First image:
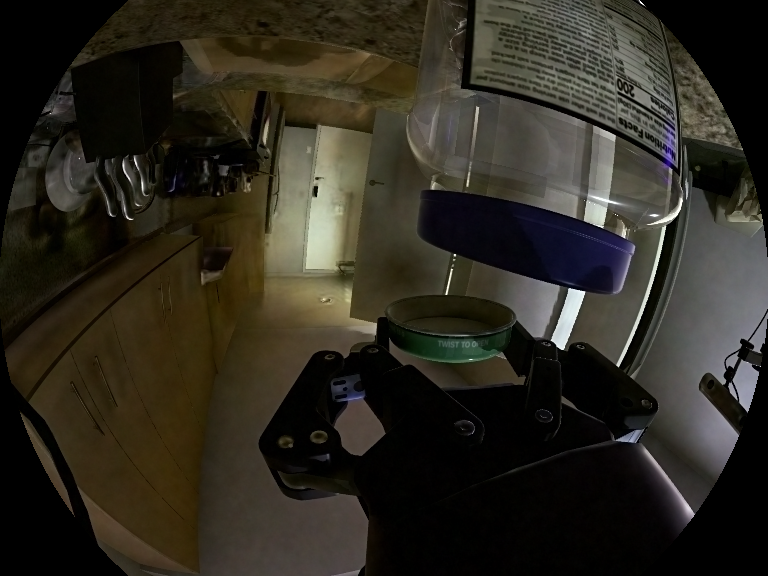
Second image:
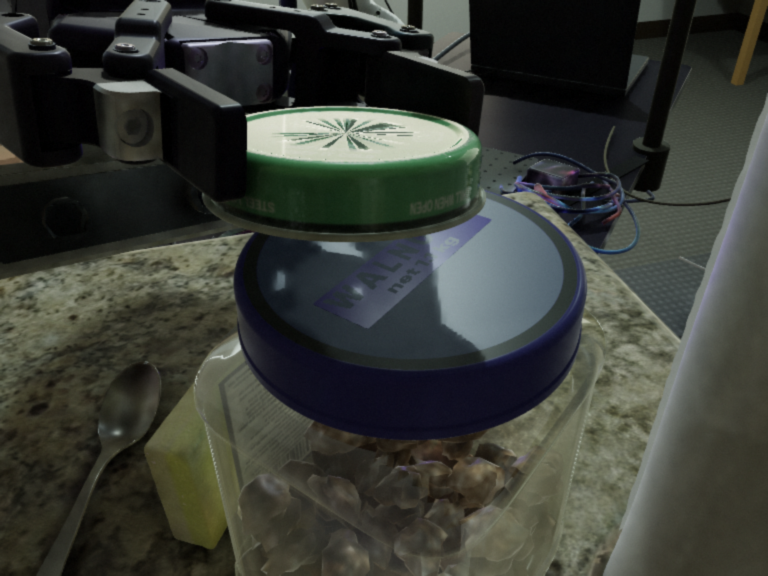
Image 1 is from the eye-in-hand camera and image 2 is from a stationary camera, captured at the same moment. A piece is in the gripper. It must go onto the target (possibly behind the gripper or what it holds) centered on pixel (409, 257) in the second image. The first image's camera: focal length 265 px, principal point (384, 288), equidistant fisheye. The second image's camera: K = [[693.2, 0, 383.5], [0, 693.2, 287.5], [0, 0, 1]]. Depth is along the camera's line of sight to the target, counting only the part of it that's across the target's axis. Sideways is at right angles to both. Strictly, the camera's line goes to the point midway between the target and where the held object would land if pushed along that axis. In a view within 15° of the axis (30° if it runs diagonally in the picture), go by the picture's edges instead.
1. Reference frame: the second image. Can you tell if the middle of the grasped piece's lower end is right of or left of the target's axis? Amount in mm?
19 mm left
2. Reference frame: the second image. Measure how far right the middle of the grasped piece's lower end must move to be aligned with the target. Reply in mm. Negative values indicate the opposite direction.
19
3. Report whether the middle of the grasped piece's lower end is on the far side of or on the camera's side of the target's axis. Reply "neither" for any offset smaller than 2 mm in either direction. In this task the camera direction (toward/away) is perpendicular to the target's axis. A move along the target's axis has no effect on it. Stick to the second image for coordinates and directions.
camera's side
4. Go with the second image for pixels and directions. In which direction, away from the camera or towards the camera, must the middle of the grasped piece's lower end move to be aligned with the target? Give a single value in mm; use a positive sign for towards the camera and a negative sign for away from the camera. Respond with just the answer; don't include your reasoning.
-24
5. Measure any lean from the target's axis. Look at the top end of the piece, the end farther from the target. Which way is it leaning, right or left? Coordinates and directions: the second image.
Right
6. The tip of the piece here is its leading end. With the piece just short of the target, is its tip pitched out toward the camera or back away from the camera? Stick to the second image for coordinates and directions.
Out toward the camera
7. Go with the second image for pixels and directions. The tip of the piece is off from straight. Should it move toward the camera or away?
away
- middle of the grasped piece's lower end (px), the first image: (450, 309)
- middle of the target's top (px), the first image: (519, 257)
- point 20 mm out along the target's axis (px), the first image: (510, 292)
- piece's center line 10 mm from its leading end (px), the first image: (449, 325)
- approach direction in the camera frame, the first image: [0.14, -0.94, -0.32]
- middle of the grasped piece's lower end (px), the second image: (345, 192)
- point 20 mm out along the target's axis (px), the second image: (410, 203)
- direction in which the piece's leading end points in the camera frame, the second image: [-0.03, 0.91, 0.42]
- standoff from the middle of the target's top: 37 mm
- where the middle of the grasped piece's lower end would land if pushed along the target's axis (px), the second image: (350, 302)
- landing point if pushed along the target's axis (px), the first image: (465, 244)
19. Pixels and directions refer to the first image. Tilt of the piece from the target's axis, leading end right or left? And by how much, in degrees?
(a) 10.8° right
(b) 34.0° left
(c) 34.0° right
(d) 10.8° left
d
